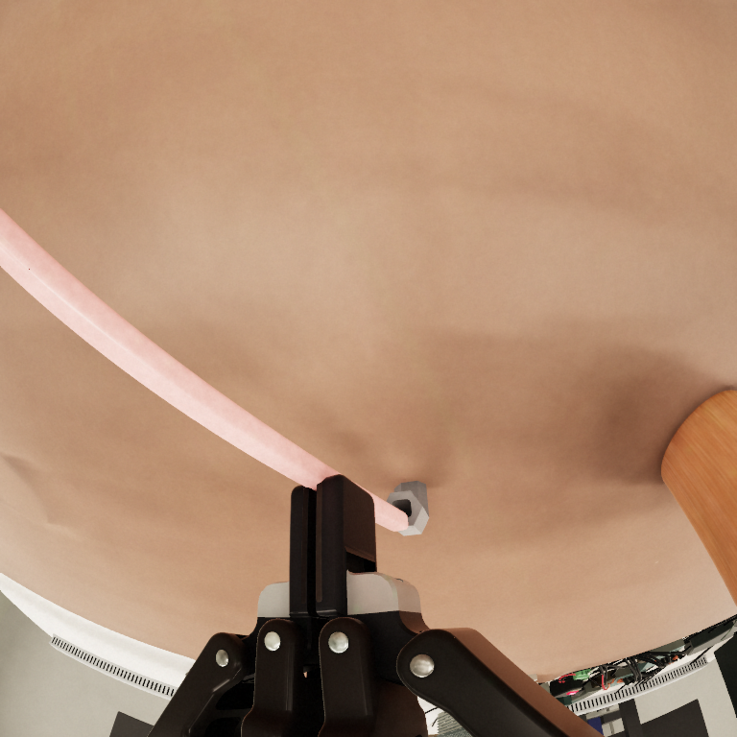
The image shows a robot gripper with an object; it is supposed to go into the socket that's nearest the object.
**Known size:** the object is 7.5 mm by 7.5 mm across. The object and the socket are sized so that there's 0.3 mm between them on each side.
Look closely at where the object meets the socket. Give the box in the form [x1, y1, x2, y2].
[340, 460, 440, 560]
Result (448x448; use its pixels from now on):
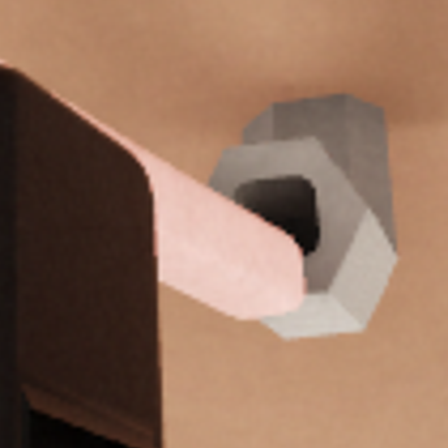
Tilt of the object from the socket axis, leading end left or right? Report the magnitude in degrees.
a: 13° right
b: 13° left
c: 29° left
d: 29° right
a
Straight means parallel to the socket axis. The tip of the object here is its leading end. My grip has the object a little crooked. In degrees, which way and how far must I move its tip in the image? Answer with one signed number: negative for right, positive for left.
13°
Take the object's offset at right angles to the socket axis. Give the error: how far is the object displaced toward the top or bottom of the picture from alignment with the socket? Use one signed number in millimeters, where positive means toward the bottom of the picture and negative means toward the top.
+6 mm
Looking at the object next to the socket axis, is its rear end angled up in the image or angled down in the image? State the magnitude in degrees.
up, 5°
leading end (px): (273, 282)
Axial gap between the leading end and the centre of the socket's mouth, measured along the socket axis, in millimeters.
Unclear from nearly end-on: probably 0 to 6 mm. A look from the side would settle it.
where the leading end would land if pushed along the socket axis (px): (275, 284)
